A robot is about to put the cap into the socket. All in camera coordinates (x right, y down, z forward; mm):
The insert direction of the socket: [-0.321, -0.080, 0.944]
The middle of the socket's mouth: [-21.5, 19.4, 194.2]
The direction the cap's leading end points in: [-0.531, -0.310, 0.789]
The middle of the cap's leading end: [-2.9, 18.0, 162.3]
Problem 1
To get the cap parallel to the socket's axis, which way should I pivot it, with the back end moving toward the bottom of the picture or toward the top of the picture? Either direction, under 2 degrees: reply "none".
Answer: Up

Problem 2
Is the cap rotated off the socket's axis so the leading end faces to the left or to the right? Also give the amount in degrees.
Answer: 14 degrees left

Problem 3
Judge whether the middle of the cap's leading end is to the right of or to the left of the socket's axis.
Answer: Right

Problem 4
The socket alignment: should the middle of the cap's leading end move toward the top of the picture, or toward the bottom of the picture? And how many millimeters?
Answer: 4.0 mm down
